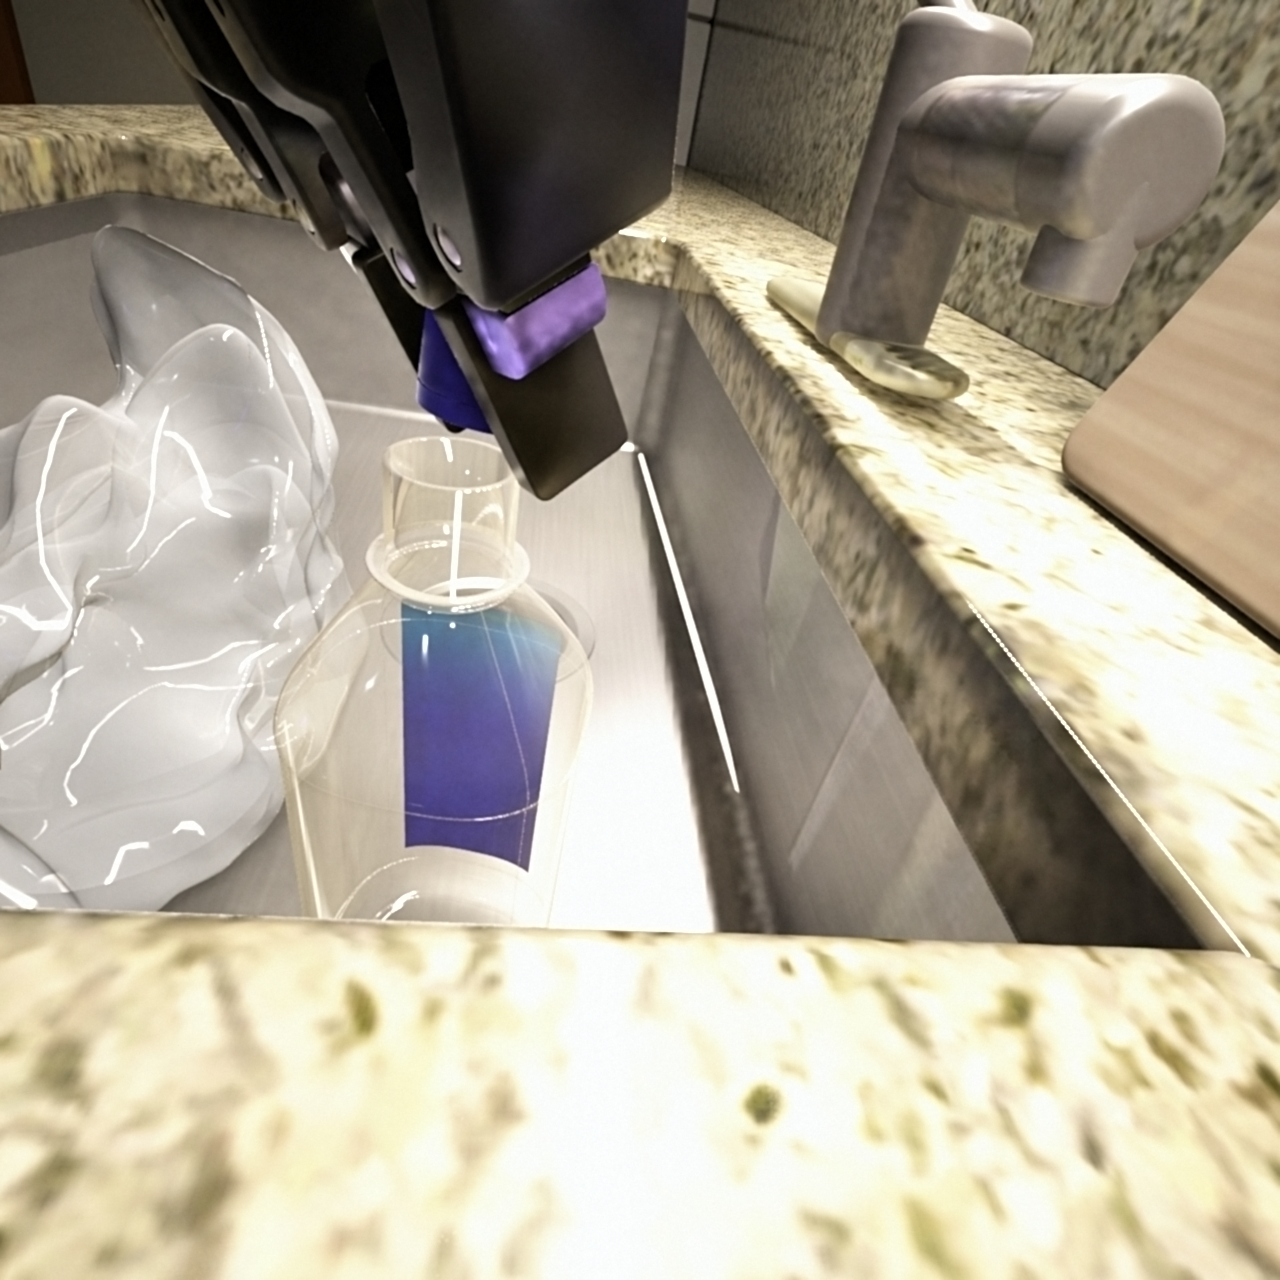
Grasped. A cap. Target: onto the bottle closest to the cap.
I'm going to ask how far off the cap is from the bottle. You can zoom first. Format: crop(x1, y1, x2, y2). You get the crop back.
crop(320, 290, 700, 670)
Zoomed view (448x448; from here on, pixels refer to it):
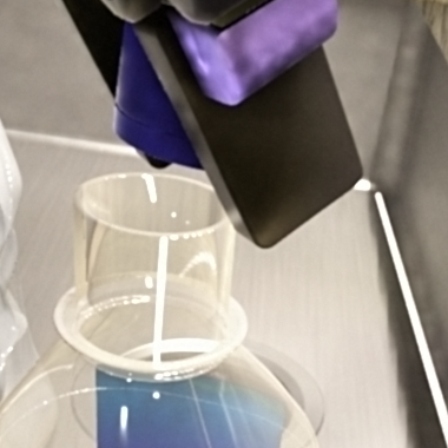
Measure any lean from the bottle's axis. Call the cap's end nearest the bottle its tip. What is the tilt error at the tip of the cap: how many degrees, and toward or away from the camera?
4° toward the camera
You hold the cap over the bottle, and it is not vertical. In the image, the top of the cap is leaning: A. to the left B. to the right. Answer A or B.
B
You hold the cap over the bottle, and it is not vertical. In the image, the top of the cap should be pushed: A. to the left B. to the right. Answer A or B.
A
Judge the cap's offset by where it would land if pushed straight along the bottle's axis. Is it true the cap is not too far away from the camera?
No
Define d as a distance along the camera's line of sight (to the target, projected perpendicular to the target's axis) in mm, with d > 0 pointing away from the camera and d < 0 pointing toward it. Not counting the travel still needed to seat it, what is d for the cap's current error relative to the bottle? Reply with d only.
7
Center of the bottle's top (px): (156, 203)
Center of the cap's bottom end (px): (209, 145)
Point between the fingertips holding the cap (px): (249, 170)
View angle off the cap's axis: 75°
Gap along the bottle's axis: 8 mm
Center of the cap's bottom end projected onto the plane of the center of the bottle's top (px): (206, 191)
